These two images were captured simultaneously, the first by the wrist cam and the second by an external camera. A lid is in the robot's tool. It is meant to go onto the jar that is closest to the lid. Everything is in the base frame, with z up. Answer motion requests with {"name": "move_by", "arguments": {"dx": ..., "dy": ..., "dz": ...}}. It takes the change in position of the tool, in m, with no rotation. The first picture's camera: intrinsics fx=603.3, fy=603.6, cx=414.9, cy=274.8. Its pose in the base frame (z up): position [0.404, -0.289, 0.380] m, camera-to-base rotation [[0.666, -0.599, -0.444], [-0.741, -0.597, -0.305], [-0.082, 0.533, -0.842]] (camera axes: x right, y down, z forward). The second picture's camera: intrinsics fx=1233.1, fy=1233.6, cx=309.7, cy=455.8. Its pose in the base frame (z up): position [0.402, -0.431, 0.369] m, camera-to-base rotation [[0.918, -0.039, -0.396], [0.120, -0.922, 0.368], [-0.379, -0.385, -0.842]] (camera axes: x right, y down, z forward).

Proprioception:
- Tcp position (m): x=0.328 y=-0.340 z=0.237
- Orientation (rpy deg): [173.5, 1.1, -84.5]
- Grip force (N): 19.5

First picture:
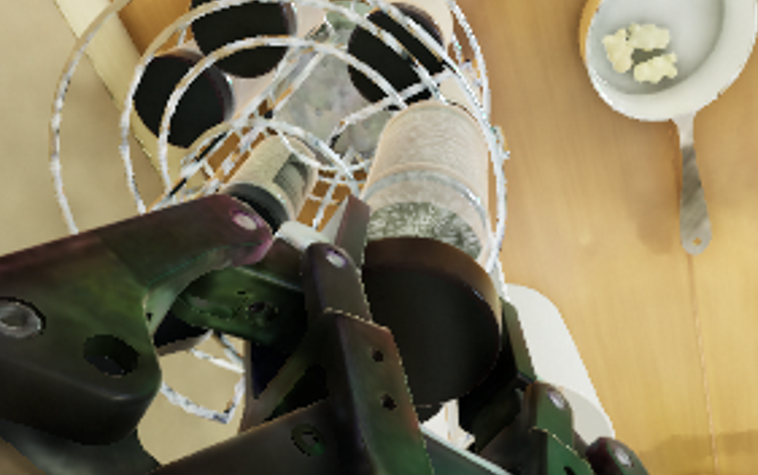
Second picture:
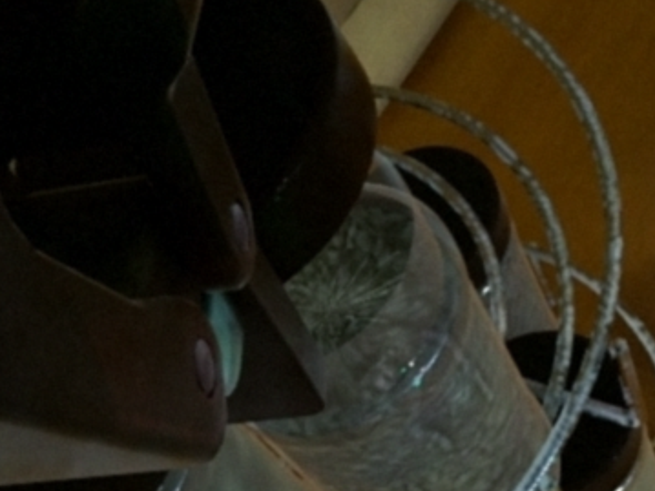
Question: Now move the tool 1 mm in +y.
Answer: {"name": "move_by", "arguments": {"dx": 0.000, "dy": 0.001, "dz": 0.000}}
